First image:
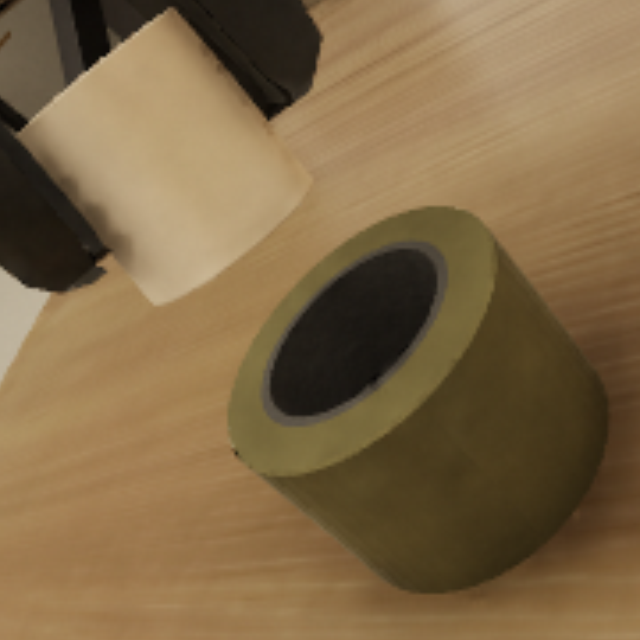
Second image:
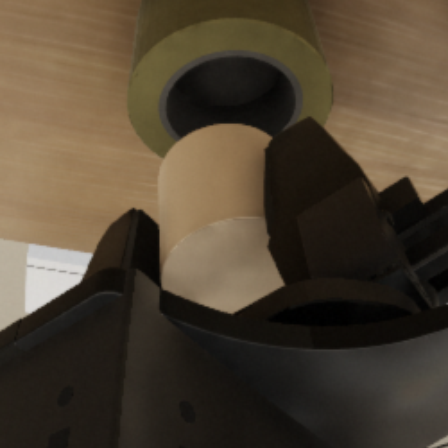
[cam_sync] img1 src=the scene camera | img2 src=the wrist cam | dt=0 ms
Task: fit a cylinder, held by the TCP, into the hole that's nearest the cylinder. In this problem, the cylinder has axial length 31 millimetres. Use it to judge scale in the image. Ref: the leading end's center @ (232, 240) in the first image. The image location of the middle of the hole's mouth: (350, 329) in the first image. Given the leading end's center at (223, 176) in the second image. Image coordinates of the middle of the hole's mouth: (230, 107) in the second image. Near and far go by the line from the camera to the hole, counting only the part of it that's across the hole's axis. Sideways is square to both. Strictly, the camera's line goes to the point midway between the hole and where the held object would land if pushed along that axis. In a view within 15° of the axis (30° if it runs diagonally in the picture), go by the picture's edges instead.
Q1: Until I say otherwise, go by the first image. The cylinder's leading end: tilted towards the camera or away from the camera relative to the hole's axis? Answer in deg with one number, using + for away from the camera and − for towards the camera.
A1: -9

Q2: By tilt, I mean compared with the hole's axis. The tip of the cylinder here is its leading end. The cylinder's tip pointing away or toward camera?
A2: toward

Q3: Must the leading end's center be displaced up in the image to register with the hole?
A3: yes

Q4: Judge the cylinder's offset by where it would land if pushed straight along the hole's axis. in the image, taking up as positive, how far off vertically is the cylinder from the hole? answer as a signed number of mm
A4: -2.6 mm

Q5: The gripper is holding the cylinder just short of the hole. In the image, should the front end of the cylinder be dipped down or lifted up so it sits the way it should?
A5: up

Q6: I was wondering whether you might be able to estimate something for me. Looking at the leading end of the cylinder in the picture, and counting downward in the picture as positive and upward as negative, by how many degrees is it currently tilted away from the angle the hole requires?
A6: +8°
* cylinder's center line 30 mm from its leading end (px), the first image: (95, 78)
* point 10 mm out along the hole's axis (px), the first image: (307, 287)
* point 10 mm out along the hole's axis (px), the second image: (233, 135)
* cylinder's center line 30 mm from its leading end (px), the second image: (238, 274)
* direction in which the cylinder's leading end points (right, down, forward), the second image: [-0.12, -0.57, 0.82]
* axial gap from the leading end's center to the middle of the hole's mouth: 23.0 mm
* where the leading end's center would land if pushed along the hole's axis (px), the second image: (219, 108)
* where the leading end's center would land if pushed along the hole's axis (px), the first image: (335, 338)

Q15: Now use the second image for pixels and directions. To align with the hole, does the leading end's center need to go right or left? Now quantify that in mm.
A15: right, 2.9 mm

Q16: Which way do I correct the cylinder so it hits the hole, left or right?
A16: right

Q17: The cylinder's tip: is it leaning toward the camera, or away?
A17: away

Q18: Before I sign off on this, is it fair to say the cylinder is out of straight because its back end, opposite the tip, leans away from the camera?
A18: No
